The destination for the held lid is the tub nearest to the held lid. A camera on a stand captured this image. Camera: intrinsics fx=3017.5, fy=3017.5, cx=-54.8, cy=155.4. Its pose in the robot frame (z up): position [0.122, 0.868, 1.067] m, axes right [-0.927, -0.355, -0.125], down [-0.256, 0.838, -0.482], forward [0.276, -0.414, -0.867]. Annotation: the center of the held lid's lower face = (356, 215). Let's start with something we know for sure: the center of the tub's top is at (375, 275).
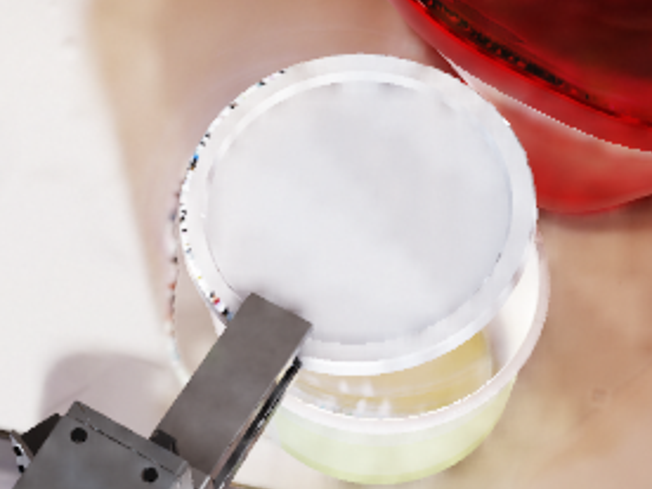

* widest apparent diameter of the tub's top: 344 px
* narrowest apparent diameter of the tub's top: 300 px
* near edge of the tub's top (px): (377, 432)
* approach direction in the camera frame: [0.12, 0.48, 0.87]
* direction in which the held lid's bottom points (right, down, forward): [0.13, 0.49, 0.86]
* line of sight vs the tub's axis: 27 deg
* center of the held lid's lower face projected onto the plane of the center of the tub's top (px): (357, 237)
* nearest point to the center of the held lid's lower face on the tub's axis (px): (375, 253)
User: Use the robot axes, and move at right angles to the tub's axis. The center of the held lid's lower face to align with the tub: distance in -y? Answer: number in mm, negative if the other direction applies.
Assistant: -12.7
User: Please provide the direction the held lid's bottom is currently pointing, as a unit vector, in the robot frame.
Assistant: [-0.01, 0.01, -1.00]
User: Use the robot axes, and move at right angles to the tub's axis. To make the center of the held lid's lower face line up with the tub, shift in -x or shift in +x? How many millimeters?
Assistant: -x, 10.9 mm
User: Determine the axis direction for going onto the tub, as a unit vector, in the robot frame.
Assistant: [0.00, 0.00, -1.00]
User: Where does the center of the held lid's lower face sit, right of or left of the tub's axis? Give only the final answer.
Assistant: left
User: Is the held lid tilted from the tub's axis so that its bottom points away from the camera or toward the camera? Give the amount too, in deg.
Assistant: toward, 1 deg
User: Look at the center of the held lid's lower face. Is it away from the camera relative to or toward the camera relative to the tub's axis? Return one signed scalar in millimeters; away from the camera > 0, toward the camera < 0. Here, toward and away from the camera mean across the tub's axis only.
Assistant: 15.4
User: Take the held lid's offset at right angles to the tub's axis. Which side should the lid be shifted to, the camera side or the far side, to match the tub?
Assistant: The camera side, 15.4 mm.
